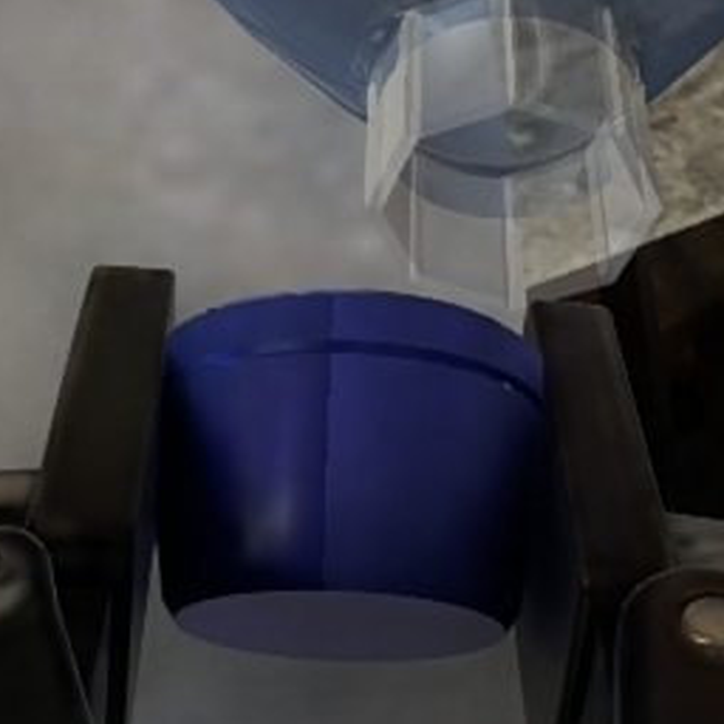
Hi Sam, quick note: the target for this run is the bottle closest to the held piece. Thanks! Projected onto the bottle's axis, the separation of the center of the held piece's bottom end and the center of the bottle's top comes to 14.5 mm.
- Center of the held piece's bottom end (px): (352, 357)
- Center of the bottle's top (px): (513, 209)
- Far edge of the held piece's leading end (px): (361, 418)
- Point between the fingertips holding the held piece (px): (342, 384)
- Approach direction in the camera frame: [0.02, -0.62, 0.79]
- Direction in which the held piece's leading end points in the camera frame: [0.03, -0.85, 0.52]
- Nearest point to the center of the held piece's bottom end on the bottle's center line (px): (521, 334)
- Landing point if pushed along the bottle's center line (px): (357, 232)
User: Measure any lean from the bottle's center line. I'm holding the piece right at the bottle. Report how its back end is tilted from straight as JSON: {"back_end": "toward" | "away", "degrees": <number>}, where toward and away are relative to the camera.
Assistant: {"back_end": "away", "degrees": 20}
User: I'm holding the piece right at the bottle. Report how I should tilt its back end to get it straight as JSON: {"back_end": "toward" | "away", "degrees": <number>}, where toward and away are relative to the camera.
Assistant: {"back_end": "toward", "degrees": 20}
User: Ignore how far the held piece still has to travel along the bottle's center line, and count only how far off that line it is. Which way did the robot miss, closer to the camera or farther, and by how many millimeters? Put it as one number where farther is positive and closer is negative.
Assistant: +2.7 mm
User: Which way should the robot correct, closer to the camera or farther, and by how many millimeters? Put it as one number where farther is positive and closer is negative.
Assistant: -2.7 mm
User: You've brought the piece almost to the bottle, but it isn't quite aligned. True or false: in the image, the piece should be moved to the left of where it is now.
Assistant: False
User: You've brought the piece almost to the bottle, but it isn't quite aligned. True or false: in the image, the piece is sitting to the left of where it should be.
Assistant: True
